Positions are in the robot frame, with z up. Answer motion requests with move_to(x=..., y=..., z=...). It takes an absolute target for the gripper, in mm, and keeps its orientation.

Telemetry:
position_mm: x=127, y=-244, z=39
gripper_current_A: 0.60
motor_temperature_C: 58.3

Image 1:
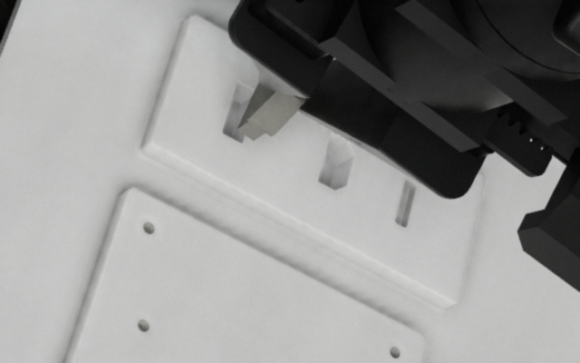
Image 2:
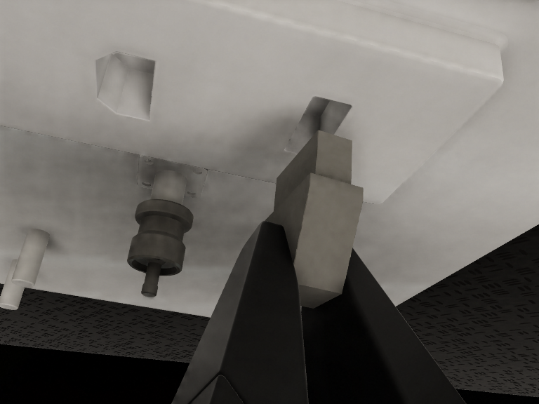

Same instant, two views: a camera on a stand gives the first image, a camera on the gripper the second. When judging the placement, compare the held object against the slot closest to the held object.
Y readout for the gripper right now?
-244 mm
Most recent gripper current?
0.60 A
